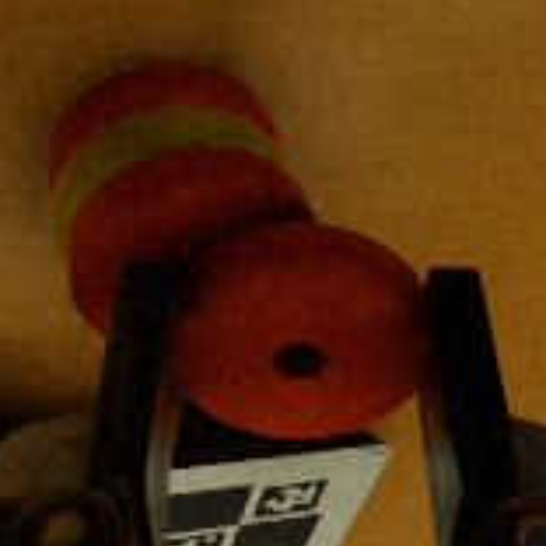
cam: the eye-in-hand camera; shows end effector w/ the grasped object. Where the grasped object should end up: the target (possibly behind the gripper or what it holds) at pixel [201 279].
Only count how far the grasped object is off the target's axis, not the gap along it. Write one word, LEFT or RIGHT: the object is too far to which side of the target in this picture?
RIGHT
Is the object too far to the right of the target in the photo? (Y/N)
Y
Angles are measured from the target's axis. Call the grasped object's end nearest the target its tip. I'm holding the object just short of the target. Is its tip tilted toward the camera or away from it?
Away from the camera.
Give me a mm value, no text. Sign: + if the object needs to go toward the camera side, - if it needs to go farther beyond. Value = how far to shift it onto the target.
5.3
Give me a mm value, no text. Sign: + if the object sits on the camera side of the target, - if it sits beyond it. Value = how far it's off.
-5.3
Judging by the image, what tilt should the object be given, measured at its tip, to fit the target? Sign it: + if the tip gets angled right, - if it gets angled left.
-14°
